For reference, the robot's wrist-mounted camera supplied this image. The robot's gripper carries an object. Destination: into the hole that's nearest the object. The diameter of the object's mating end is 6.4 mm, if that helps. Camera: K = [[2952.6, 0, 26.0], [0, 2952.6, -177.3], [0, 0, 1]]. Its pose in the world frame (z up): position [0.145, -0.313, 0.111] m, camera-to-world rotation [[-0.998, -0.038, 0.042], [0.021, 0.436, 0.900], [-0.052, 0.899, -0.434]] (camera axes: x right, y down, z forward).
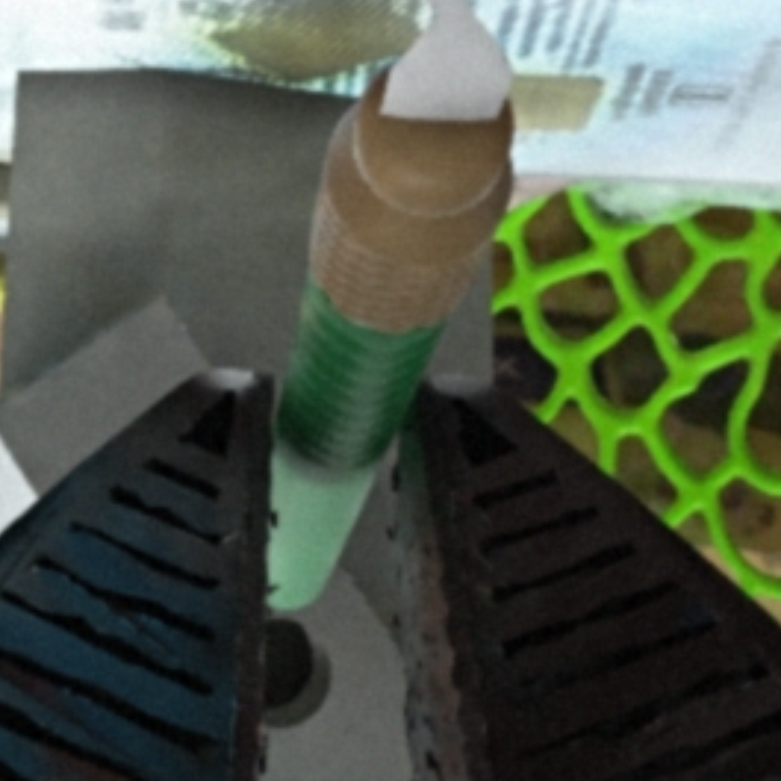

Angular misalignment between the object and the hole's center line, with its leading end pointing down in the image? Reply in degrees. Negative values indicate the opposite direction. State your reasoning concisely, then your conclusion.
Leading end at (286, 567)
50 mm back along its center line: (317, 470)
If it were straight, that would be at (331, 582)
The difference has a component of 112.1 px up in the image
At about 17.24 px/mm, that's 112.1 / 17.24 = 6.5 mm
Its back end leans asin(6.5 / 50) = 7° that way, so its leading end points down in the image
=> 7
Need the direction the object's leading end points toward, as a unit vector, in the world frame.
[-0.02, 1.00, -0.09]
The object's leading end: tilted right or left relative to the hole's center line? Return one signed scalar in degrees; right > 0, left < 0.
1
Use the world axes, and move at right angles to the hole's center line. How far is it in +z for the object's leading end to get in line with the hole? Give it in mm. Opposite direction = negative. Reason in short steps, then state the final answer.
Move right ≈ -0.5 mm, along [-1.00, -0.01, -0.05]
Move down in the image ≈ 8.0 mm, along [-0.05, 0.22, 0.97]
z: -0.5 × -0.05 + 8.0 × 0.97 = 7.8 mm
=> 7.8
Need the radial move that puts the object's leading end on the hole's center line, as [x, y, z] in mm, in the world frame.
[0.2, 1.8, 7.8]
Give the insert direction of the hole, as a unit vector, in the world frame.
[0.00, 0.98, -0.22]
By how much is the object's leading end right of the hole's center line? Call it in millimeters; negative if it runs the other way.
0.5
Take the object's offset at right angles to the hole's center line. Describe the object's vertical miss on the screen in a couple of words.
Too far up
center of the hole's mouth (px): (278, 673)
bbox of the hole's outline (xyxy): [225, 618, 331, 728]
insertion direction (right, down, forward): [0.03, 0.23, 0.97]
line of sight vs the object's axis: 7 degrees
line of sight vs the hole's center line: 4 degrees
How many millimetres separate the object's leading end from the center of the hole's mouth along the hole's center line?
Unclear when looking along the axis: about 0 to 20 mm. A look from the side would settle it.
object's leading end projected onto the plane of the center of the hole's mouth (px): (283, 566)
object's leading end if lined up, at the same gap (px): (281, 676)
